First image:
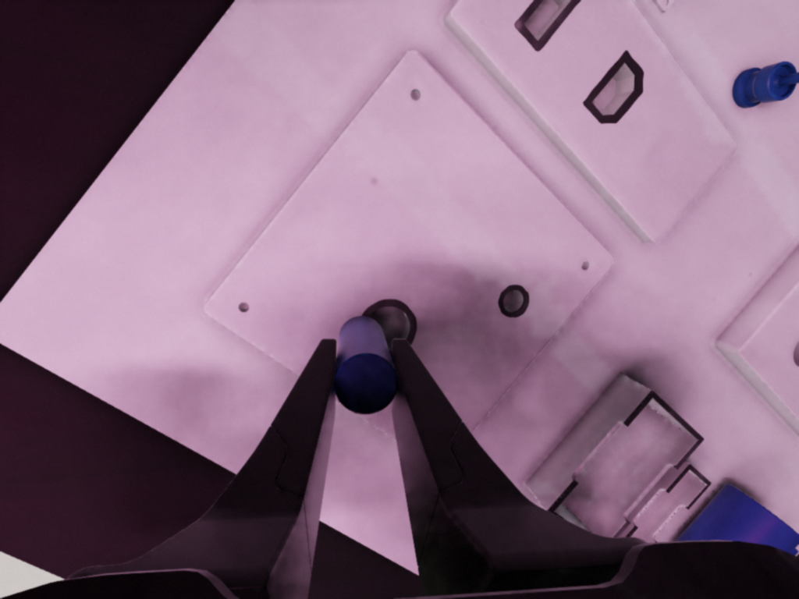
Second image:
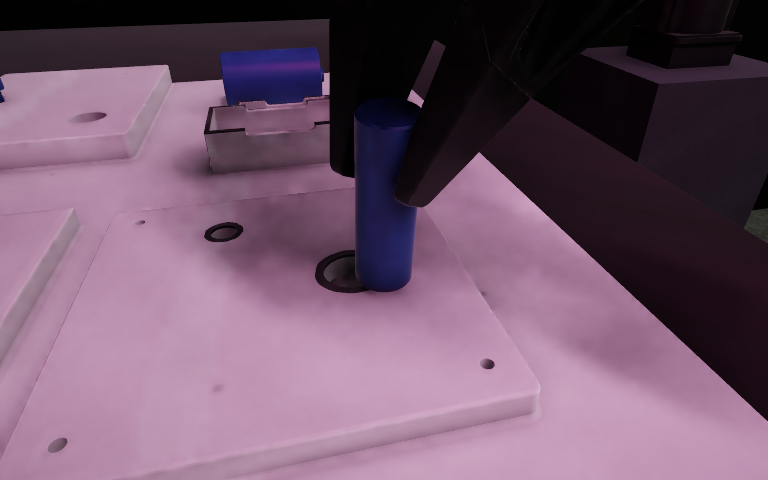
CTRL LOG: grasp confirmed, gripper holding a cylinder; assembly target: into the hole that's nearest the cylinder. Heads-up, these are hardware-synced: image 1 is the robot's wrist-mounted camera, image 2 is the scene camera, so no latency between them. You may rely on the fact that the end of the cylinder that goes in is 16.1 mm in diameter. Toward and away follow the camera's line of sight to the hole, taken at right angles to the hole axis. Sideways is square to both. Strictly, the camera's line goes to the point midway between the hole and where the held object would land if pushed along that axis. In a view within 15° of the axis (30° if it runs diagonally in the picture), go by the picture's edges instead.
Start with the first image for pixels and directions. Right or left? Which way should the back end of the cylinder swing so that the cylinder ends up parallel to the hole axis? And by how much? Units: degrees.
4° right
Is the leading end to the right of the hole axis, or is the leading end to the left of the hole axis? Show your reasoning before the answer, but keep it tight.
Leading end at [361, 337], hole at [387, 329]
Gap along the axis ≈ 1.6 mm
Pushed straight in, it lands at [360, 336]
Its miss has a component of 27.1 px left
Scale that way ≈ 2.78 px/mm
Offset = 27.1 / 2.78 = 9.7 mm
=> left
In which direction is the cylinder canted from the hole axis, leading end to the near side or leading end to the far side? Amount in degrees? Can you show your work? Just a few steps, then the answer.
Leading end at [361, 337]
30 mm back along its center line: [363, 361]
If it were straight, that would be at [375, 369]
The difference has a component of 12.3 px to the near side
At about 3.15 px/mm, that's 12.3 / 3.15 = 3.9 mm
Its back end leans asin(3.9 / 30) = 7° that way, so its leading end points to the far side
=> 7° to the far side
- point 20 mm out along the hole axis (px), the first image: [399, 347]
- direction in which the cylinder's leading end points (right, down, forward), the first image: [-0.10, -0.15, 0.98]
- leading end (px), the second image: [383, 273]
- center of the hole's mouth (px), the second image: [352, 270]
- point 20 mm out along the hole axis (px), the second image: [349, 210]
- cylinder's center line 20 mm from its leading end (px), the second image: [385, 217]
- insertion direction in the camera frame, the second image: [0.01, 0.85, 0.53]
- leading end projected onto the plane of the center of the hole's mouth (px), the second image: [383, 278]
